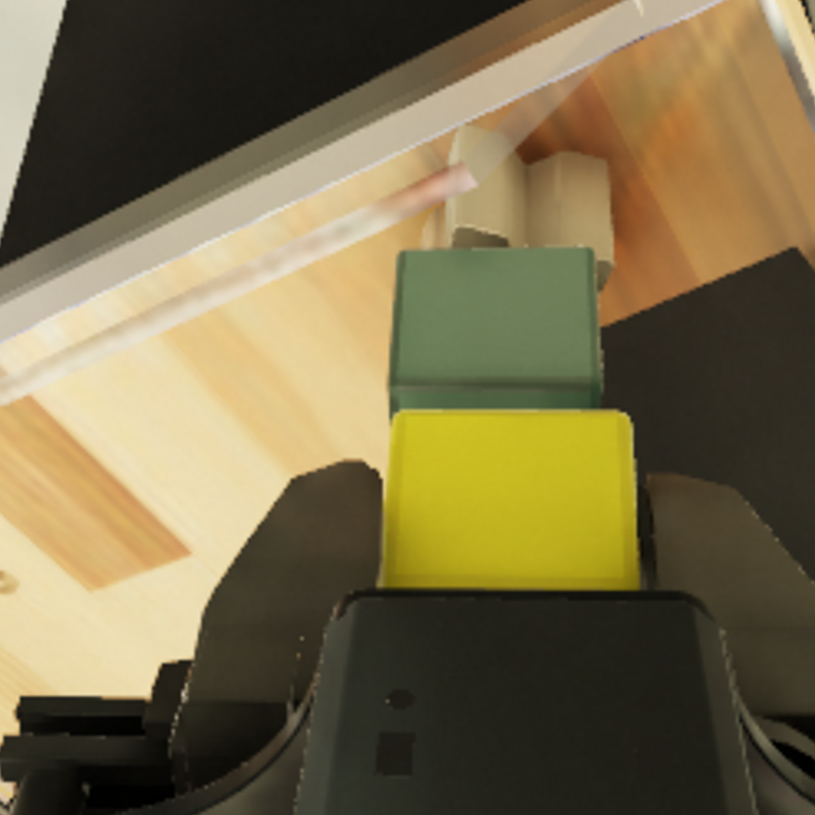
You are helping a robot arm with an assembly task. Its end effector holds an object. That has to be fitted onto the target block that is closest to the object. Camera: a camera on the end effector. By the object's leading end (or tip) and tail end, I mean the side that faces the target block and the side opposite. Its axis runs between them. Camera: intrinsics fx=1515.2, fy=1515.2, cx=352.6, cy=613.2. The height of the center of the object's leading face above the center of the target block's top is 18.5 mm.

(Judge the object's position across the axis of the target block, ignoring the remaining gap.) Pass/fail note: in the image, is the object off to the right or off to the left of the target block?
Off to the right

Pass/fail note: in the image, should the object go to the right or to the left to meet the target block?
To the left

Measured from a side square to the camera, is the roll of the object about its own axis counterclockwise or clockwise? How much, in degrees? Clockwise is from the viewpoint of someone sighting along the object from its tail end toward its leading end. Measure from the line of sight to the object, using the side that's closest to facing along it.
clockwise, 1°

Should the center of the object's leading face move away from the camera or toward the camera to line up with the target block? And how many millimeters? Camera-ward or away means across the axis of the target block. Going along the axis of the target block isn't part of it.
toward, 1 mm
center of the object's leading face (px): (505, 566)
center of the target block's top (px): (493, 461)
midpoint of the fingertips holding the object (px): (508, 543)
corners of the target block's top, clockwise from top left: (384, 385), (604, 383), (592, 531), (394, 531)
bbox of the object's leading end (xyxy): [392, 402, 632, 697]
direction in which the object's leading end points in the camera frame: [0.07, -0.79, 0.62]
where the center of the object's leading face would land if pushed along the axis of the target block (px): (505, 465)
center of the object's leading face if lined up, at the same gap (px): (493, 562)
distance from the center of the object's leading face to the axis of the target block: 2 mm
